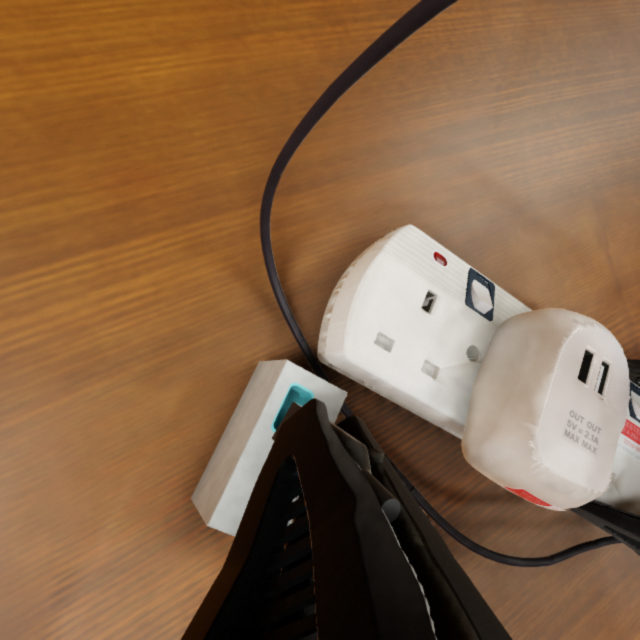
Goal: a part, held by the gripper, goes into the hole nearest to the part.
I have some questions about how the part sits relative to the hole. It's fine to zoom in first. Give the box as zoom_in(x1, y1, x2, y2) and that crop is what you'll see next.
zoom_in(200, 340, 330, 470)
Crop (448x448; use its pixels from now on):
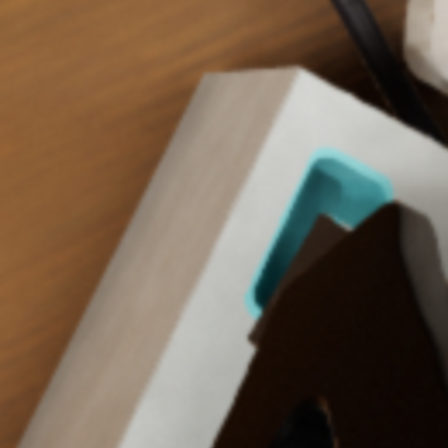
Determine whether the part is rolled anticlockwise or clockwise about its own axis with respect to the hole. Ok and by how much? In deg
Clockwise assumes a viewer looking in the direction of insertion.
Clockwise, 2°
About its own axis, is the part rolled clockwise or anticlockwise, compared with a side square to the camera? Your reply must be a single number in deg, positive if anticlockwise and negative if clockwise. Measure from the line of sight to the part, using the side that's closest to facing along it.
11
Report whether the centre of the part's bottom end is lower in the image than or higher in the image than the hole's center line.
Lower
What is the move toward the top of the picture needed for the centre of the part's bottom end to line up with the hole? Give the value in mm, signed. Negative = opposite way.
3.7
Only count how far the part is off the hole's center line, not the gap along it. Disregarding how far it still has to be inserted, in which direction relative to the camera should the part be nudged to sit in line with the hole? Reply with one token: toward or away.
away
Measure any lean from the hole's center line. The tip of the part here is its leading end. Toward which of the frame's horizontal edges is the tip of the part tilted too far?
Toward the top edge
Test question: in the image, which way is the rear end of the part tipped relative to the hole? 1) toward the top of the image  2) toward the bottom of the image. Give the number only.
2
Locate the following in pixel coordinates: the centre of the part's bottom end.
x=305, y=285
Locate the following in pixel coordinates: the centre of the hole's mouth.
x=321, y=244
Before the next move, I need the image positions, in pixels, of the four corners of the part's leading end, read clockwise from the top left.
x=321, y=210, x=362, y=233, x=288, y=361, x=245, y=339
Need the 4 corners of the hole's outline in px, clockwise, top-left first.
x=318, y=150, x=392, y=189, x=323, y=340, x=246, y=303
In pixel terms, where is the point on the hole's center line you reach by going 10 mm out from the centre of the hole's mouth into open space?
x=362, y=254
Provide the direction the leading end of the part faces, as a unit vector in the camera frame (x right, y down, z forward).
[-0.43, -0.11, 0.90]
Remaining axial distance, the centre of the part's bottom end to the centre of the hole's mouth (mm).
11.5 mm
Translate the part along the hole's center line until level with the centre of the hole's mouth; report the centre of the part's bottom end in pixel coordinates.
x=260, y=272
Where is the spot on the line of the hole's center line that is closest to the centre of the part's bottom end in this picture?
x=369, y=255
